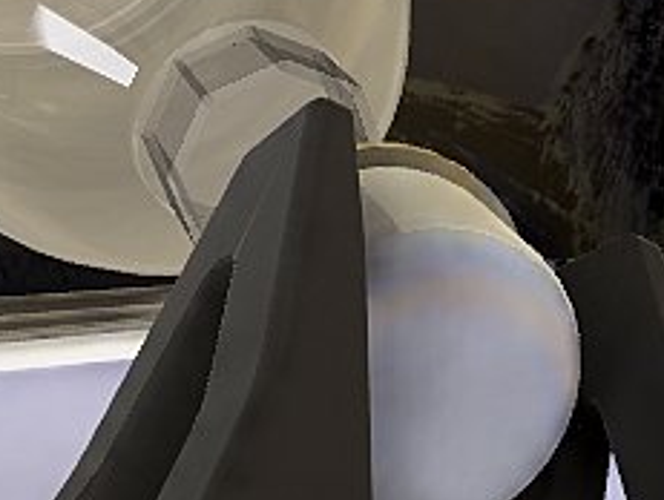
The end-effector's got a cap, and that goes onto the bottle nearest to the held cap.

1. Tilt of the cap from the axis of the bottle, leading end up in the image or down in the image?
down

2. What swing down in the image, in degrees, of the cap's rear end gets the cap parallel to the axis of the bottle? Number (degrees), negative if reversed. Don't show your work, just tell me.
3

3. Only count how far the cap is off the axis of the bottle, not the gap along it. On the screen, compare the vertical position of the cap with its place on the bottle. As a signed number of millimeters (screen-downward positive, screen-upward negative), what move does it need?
-4.1 mm

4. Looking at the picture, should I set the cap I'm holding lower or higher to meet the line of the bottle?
higher

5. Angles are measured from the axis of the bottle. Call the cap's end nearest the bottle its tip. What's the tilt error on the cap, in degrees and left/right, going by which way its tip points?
3° right
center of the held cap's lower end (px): [364, 305]
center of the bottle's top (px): [280, 170]
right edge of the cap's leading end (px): [524, 288]
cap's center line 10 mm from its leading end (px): [396, 348]
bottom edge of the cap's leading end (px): [363, 461]
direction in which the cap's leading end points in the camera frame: [-0.22, -0.21, 0.95]
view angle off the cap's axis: 28°
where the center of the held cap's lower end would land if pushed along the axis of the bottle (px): [285, 204]
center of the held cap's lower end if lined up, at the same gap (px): [359, 266]
